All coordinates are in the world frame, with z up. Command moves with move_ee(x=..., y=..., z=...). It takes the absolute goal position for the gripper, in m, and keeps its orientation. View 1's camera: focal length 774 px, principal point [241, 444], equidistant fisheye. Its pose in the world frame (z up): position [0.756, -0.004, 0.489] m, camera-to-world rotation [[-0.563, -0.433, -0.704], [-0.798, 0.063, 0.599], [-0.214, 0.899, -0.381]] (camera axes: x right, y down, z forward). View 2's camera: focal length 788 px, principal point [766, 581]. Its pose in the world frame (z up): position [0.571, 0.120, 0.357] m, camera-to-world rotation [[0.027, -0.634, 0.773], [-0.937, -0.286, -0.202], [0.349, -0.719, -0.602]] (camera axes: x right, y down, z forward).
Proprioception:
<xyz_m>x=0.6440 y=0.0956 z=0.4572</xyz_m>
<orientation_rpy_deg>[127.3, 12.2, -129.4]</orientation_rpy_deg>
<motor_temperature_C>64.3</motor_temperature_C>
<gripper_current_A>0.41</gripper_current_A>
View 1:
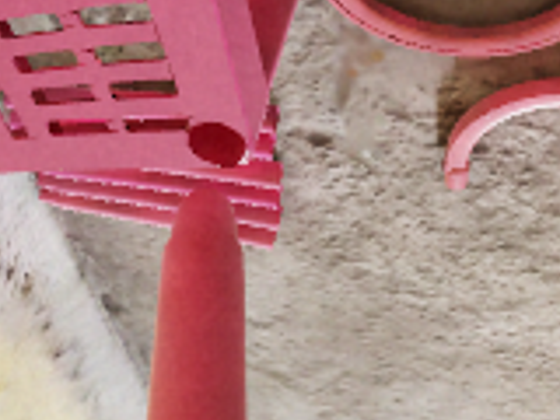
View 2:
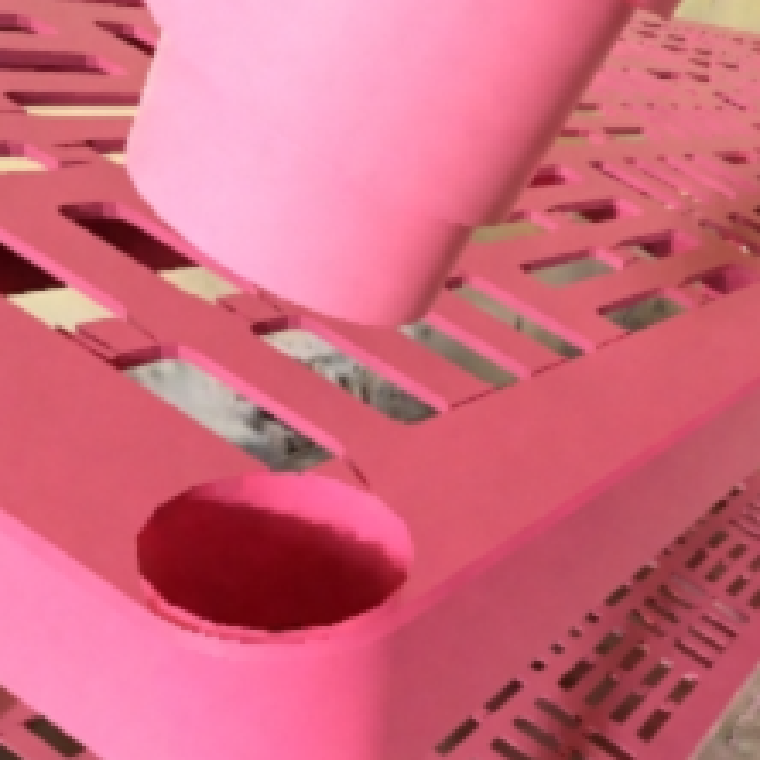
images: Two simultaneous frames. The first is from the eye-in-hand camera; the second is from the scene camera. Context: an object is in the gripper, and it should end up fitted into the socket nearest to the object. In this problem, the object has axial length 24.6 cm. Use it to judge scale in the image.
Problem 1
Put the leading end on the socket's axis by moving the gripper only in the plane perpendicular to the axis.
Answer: move_ee(x=0.6466, y=0.0980, z=0.4572)
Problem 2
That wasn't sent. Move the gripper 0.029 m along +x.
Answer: move_ee(x=0.6730, y=0.0956, z=0.4572)
